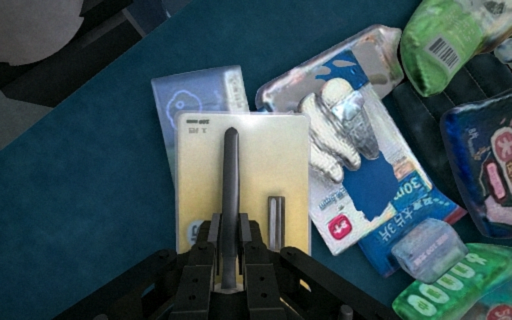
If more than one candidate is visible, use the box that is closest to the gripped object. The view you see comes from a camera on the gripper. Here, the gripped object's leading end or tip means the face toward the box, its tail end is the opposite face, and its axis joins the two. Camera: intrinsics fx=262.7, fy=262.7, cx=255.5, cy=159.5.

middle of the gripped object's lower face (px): (244, 243)
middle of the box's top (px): (227, 228)
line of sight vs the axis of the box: 18 deg
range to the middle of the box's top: 24.0 cm
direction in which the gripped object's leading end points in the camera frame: [-0.09, 0.01, 1.00]
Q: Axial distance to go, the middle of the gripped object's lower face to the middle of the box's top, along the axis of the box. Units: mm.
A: Hard to tell at this size: about 34 to 59 mm. A closer look would help.
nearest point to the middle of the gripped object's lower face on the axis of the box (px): (227, 246)
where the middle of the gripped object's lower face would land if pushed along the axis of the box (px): (241, 225)
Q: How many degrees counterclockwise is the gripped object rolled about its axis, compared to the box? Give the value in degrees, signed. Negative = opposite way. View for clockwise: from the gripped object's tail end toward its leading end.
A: -11
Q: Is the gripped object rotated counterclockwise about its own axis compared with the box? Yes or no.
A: no
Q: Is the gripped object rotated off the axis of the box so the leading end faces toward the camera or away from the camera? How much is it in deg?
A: away, 4 deg
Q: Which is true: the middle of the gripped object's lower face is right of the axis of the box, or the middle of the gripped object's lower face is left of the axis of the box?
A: right
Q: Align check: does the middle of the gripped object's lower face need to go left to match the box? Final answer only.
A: yes
